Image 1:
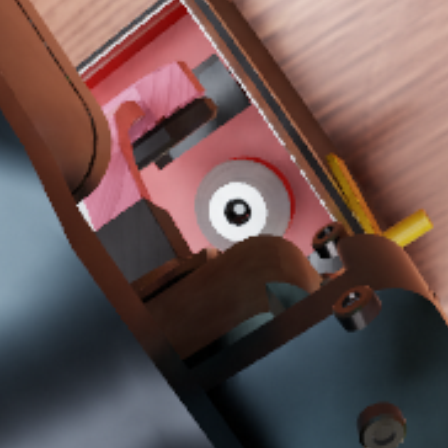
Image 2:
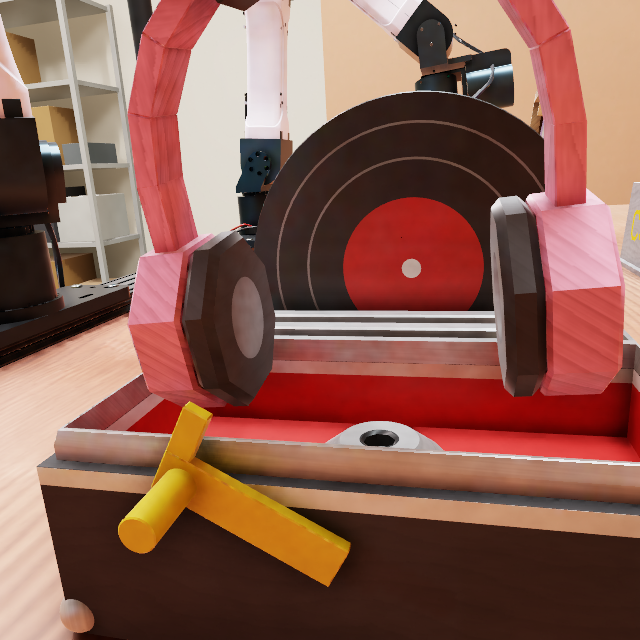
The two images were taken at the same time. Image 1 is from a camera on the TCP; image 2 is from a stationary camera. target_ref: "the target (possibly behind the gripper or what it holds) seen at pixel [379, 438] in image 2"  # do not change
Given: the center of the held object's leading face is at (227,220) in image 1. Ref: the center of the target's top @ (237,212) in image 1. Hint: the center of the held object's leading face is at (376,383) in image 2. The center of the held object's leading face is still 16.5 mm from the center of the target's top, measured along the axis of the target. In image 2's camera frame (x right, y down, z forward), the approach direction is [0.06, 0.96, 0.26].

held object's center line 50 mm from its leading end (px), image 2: (349,198)
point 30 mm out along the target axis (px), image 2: (375,335)
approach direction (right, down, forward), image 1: [0.37, -0.17, 0.91]
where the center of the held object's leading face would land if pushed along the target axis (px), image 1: (238,211)
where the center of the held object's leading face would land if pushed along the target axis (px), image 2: (378,439)
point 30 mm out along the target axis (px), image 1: (216,228)
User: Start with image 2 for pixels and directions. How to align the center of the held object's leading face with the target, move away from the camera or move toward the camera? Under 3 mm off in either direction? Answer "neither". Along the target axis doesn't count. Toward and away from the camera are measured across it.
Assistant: neither
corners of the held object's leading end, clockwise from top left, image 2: (209,374), (586,354), (607,397), (179,411)
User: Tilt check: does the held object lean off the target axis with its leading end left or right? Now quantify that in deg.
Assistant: right, 6°
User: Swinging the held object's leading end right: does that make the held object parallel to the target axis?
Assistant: no
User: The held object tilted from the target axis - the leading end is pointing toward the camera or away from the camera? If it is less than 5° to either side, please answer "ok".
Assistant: away
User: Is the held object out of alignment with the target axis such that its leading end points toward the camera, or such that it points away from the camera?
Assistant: away
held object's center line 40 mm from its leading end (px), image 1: (214,245)
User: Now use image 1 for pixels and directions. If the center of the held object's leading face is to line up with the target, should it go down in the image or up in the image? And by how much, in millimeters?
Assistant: down, 0.2 mm
